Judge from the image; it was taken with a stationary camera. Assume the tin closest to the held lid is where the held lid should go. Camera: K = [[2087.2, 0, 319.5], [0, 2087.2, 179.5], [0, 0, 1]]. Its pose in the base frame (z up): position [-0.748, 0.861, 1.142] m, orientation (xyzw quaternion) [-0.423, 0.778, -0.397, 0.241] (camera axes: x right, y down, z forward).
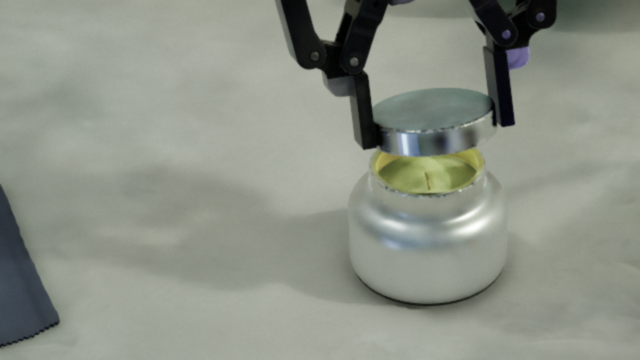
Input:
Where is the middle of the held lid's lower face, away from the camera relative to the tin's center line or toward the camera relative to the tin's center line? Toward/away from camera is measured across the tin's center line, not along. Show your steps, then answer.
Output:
Lower end at x=433, y=134, tin at x=427, y=163
Gap along the axis ≈ 23.3 mm
Pushed straight on, it lands at x=433, y=172
Its miss has a component of 10.0 px toward the camera
Scale that way ≈ 1.13 px/mm
Offset = 10.0 / 1.13 = 8.8 mm
=> toward
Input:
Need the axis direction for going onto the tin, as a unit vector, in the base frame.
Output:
[0.00, 0.00, -1.00]
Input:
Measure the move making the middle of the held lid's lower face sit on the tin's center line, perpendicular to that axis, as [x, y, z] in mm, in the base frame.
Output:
[9.1, -2.3, 0.0]
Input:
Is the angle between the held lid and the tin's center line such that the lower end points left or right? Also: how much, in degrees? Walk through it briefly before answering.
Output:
Lower end at x=433, y=134
10 mm back along its center line: x=431, y=115
If it were straight, that would be at x=432, y=117
The difference has a component of 1.6 px left
At about 2.04 px/mm, that's 1.6 / 2.04 = 0.8 mm
Its rear end leans asin(0.8 / 10) = 5° that way, so its lower end points right
=> 5° right
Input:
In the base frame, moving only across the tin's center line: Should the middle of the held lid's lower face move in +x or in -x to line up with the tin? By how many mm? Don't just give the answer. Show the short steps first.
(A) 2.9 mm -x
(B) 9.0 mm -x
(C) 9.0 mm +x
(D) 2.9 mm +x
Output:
Move right ≈ -3.1 mm, along [-0.56, -0.83, 0.00]
Move away from the camera ≈ 8.8 mm, along [0.83, -0.56, 0.00]
x: -3.1 × -0.56 + 8.8 × 0.83 = 9.0 mm
=> C
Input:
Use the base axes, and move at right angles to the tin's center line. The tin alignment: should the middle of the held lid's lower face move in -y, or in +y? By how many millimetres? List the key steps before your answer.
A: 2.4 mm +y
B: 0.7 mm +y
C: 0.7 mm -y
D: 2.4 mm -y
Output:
Move right ≈ -3.1 mm, along [-0.56, -0.83, 0.00]
Move away from the camera ≈ 8.8 mm, along [0.83, -0.56, 0.00]
y: -3.1 × -0.83 + 8.8 × -0.56 = -2.4 mm
=> D
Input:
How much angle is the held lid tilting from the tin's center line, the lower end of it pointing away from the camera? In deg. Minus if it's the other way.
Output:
-13
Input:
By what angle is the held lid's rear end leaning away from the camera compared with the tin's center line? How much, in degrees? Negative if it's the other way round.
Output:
13
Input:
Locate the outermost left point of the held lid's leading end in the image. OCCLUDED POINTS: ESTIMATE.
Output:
x=368, y=139
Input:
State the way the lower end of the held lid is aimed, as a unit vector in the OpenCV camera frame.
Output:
[0.11, 0.93, 0.36]
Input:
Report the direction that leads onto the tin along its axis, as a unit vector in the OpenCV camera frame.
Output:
[0.04, 0.82, 0.57]
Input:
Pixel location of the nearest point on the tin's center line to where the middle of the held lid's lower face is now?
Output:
x=426, y=124
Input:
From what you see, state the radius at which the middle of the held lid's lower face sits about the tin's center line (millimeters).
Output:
9.4
